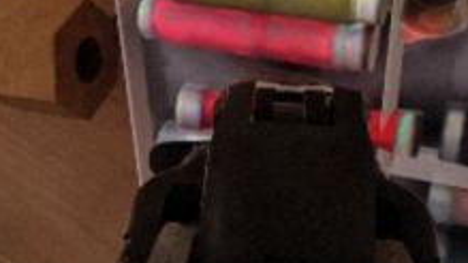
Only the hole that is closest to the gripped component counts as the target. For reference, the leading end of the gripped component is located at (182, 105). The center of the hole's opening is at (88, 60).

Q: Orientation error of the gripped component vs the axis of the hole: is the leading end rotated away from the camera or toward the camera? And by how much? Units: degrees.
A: Toward, 12°
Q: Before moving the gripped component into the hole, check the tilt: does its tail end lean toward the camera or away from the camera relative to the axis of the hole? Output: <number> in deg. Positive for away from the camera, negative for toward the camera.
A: 12
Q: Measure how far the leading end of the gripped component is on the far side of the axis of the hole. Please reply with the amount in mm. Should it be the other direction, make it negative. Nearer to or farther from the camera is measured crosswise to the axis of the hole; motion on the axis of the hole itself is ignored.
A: 0.1
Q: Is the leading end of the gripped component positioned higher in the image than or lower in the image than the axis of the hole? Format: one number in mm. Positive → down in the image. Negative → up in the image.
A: 9.3
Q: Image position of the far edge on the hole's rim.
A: (101, 62)
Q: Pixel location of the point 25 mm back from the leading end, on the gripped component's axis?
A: (273, 116)
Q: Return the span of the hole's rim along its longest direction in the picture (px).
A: 47 px
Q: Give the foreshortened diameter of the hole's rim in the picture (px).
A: 27 px
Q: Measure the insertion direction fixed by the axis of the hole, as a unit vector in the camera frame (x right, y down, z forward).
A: [-0.91, -0.14, 0.39]
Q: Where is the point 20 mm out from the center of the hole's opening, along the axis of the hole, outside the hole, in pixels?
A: (148, 67)
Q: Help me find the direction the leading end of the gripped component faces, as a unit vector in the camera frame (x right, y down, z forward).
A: [-0.97, -0.13, 0.20]
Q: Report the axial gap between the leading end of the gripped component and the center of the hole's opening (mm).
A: 31.8 mm
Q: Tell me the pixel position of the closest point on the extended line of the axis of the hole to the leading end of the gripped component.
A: (186, 71)
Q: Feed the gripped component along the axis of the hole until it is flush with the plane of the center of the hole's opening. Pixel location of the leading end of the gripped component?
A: (85, 91)
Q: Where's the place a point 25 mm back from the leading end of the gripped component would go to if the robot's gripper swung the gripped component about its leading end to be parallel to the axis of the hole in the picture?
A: (268, 117)
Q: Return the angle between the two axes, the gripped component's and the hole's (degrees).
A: 12°
